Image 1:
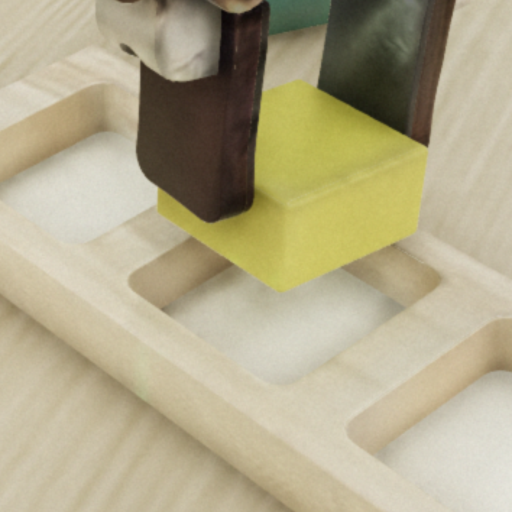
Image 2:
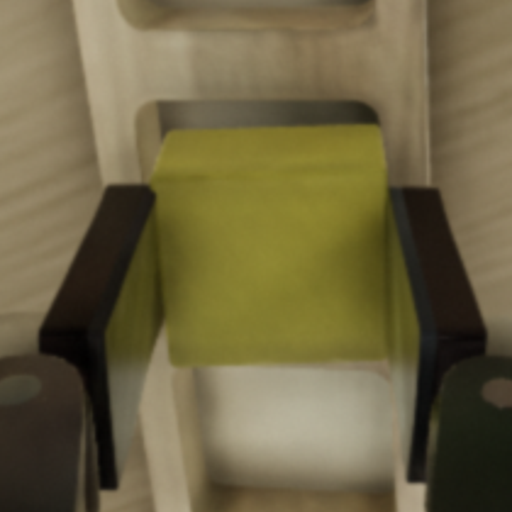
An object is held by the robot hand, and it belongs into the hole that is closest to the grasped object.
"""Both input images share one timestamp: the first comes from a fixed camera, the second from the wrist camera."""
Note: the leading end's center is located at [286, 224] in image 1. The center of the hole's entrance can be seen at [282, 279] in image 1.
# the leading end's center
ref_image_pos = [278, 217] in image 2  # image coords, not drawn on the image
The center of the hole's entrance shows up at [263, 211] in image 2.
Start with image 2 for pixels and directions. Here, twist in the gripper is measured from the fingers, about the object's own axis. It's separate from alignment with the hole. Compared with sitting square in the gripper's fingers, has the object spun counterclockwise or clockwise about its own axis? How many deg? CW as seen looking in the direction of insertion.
counterclockwise, 3°
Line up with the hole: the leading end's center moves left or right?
left
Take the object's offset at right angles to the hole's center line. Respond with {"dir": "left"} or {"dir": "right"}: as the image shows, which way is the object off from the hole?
{"dir": "right"}
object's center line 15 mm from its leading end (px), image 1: [293, 145]
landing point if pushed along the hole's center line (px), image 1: [286, 259]
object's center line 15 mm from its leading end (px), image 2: [274, 268]
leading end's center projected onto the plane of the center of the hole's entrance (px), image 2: [286, 194]
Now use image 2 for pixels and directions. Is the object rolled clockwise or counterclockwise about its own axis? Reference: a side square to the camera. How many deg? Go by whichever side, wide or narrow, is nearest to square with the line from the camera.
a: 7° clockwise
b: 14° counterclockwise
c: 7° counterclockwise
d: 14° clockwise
c
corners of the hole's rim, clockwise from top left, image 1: [117, 279], [285, 181], [450, 278], [279, 392]
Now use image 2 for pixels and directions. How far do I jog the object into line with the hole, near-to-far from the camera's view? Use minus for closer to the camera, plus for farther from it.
+4.6 mm
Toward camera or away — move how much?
4.6 mm away from the camera.
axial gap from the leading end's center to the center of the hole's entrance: 7.5 mm
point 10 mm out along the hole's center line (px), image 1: [282, 231]
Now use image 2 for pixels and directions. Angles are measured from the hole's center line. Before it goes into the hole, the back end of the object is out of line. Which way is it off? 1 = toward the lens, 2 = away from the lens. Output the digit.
1
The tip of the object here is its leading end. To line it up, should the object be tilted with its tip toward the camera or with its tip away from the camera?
Tilt it 4° with its tip toward the camera.
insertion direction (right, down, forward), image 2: [0.12, -0.38, 0.92]
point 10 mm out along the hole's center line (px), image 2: [251, 243]
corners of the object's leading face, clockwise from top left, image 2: [166, 128], [380, 121], [381, 299], [184, 305]
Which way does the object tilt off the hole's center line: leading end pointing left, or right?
left
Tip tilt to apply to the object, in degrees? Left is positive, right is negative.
-7°
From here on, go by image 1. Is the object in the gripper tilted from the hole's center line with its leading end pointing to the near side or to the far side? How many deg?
near side, 6°
